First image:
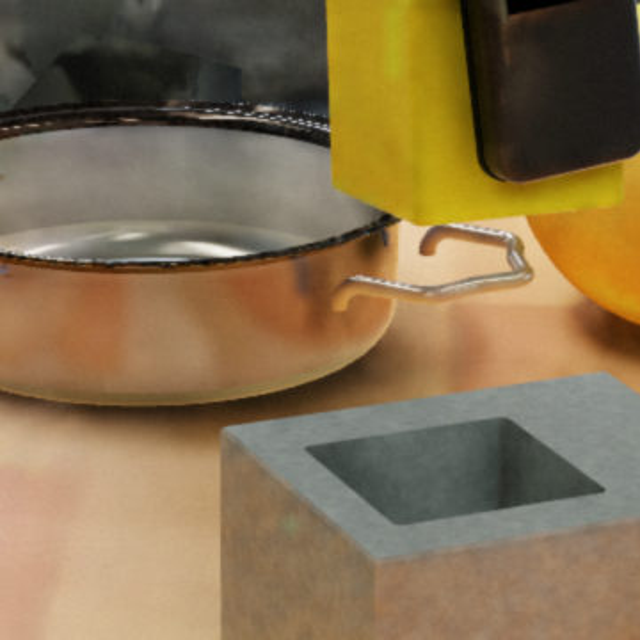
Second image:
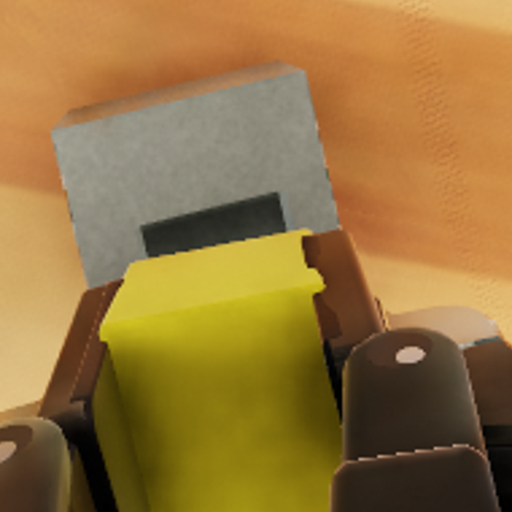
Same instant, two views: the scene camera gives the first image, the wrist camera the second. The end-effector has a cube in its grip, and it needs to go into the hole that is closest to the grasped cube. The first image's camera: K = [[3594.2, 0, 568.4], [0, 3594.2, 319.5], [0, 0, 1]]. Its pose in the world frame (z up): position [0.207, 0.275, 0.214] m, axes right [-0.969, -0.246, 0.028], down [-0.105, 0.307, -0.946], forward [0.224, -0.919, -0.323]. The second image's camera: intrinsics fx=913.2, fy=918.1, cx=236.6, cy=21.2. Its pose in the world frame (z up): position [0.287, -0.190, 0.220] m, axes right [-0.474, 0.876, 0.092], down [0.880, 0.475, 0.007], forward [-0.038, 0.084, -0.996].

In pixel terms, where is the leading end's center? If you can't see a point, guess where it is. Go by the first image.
[476, 198]
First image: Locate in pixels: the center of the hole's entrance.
[453, 469]
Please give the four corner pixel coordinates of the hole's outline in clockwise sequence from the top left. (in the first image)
[301, 447], [505, 416], [609, 491], [396, 526]
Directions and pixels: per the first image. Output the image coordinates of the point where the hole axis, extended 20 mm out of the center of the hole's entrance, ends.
[455, 325]
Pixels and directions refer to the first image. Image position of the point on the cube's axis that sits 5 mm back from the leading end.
[475, 160]
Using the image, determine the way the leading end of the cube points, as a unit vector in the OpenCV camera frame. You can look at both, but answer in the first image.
[0.01, 0.97, 0.22]
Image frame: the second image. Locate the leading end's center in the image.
[237, 335]
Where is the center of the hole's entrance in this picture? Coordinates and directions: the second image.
[228, 283]
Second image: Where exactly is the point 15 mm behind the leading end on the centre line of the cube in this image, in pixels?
[235, 374]
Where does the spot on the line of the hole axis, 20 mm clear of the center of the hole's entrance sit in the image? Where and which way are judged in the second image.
[237, 316]
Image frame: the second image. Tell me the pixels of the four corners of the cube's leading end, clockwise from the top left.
[127, 261], [311, 225], [347, 408], [164, 443]
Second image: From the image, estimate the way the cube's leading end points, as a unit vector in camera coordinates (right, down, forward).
[0.02, -0.02, 1.00]
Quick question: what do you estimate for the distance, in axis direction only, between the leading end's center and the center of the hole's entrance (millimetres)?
37
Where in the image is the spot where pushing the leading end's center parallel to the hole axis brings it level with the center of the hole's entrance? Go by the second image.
[220, 270]
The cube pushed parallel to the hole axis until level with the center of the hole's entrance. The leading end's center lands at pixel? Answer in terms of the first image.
[470, 463]
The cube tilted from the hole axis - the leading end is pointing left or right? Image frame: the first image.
Right
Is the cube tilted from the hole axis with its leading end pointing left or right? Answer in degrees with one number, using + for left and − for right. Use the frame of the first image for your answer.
-2
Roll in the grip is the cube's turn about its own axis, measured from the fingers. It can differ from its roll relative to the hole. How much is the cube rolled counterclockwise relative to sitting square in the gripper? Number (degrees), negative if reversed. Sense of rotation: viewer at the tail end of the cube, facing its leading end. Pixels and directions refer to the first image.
-3
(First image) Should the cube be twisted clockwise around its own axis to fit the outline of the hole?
No
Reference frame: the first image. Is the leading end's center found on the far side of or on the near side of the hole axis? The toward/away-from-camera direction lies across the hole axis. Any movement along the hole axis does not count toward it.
Far side
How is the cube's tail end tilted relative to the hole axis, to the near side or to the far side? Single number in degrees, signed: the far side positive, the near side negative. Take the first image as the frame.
6
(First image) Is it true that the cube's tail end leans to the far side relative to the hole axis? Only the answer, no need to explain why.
Yes
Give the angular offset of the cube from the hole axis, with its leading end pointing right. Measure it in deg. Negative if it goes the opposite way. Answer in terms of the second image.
6
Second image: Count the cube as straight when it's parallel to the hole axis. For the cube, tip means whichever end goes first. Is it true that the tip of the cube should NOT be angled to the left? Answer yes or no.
no
